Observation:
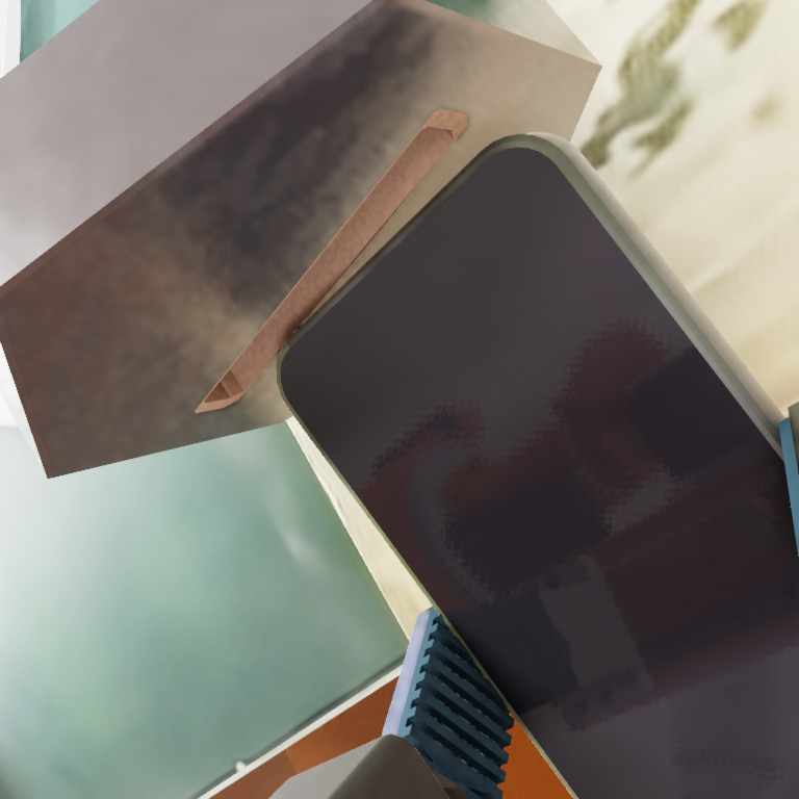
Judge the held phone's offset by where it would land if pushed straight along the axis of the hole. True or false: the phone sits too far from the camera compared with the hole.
False
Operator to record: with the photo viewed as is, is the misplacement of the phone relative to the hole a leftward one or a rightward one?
Rightward
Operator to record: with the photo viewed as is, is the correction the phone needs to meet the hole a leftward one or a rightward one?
Leftward
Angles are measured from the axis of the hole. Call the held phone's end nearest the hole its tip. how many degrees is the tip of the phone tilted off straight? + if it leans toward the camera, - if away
+12°
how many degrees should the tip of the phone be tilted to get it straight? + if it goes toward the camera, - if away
-12°
